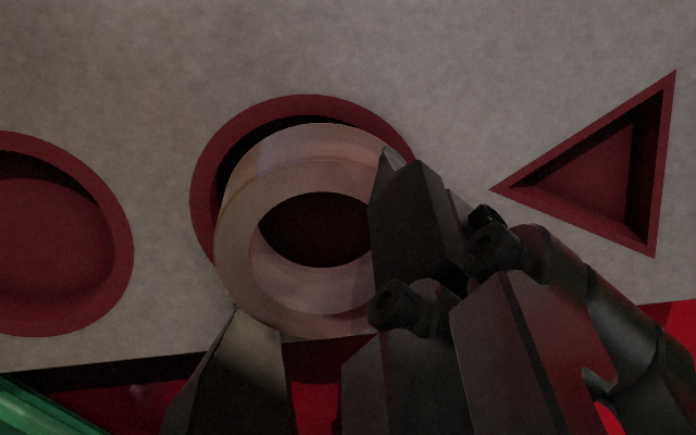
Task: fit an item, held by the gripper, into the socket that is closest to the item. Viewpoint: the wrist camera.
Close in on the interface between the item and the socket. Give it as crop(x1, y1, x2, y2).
crop(110, 20, 500, 410)
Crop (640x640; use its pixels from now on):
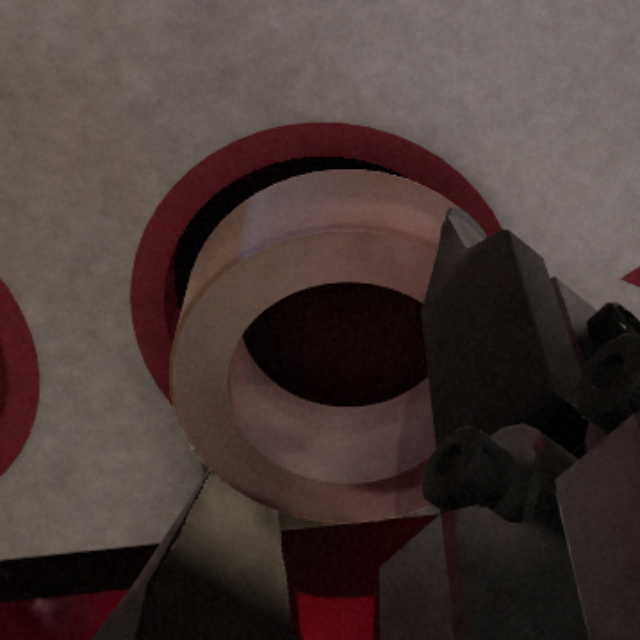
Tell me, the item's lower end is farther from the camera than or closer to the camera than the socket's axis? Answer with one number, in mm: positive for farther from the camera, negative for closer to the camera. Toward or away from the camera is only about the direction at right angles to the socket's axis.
-1.9
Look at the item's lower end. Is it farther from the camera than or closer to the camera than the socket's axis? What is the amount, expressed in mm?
1.9 mm closer
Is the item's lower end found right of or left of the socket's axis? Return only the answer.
Right
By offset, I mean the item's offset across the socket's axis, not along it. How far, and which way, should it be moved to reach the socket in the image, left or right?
3.0 mm left
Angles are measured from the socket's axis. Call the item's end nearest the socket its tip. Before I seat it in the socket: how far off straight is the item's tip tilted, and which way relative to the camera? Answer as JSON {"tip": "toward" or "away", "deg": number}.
{"tip": "toward", "deg": 4}
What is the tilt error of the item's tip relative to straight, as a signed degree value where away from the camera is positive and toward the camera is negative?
-4°
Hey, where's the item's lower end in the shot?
(348, 317)
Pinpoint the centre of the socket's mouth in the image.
(325, 311)
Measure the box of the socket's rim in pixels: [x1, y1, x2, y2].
[163, 156, 484, 447]
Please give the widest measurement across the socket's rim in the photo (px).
322
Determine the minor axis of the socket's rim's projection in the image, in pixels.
289
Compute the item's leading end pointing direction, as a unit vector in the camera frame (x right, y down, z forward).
[-0.04, -0.51, 0.86]
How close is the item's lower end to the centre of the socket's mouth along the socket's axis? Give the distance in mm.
5.8 mm
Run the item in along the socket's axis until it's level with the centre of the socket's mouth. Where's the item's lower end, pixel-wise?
(348, 299)
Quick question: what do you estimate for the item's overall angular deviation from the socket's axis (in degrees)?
4
